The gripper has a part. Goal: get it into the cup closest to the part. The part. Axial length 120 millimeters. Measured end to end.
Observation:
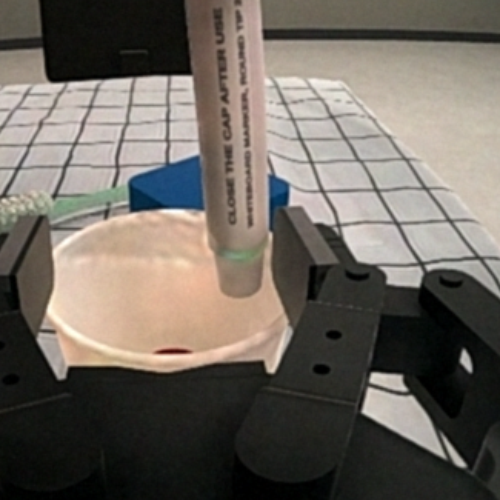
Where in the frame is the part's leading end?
(240, 284)
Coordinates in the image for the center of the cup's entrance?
(170, 271)
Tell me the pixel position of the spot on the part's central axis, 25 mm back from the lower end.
(236, 202)
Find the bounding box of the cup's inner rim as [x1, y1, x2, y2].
[45, 211, 294, 354]
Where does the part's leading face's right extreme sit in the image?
(262, 283)
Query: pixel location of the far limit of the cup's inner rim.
(176, 211)
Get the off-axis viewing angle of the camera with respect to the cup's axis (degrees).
56
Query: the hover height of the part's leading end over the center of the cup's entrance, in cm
0.47
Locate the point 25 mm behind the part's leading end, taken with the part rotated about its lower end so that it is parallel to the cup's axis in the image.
(244, 198)
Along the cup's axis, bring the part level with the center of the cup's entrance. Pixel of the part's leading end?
(239, 299)
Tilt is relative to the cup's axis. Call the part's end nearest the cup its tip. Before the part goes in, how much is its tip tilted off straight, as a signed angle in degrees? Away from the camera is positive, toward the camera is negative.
+4°
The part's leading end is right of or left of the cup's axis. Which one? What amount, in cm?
1.87 cm right
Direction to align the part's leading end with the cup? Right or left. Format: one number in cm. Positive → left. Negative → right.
+1.87
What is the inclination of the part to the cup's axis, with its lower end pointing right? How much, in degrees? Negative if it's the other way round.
+4
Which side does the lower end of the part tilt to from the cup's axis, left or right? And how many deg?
4° right
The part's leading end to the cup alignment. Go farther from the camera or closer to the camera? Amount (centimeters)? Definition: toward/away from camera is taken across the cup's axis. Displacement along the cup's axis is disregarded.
1.30 cm farther
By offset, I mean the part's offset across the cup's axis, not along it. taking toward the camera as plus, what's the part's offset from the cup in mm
+13.0 mm
